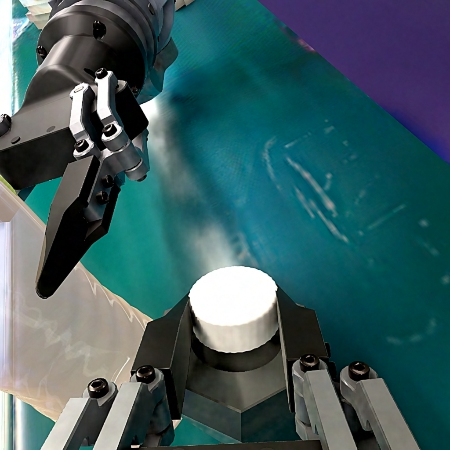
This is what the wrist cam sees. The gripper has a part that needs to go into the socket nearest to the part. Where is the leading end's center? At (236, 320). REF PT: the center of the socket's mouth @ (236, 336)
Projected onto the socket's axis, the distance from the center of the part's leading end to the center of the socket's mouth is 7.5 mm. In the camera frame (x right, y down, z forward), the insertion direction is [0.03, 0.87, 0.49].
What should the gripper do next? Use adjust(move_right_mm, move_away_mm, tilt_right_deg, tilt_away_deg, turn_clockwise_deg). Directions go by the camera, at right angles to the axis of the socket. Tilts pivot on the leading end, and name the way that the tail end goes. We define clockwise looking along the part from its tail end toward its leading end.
adjust(-0.1, -1.9, 5, 2, 0)
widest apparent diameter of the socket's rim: 92 px
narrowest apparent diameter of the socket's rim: 65 px
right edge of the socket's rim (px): (282, 335)
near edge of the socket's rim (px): (236, 372)
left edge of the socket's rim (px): (190, 337)
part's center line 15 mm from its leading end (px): (232, 292)
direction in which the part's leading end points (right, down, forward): [0.11, 0.85, 0.51]
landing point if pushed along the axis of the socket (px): (236, 333)
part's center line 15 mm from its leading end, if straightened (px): (235, 291)
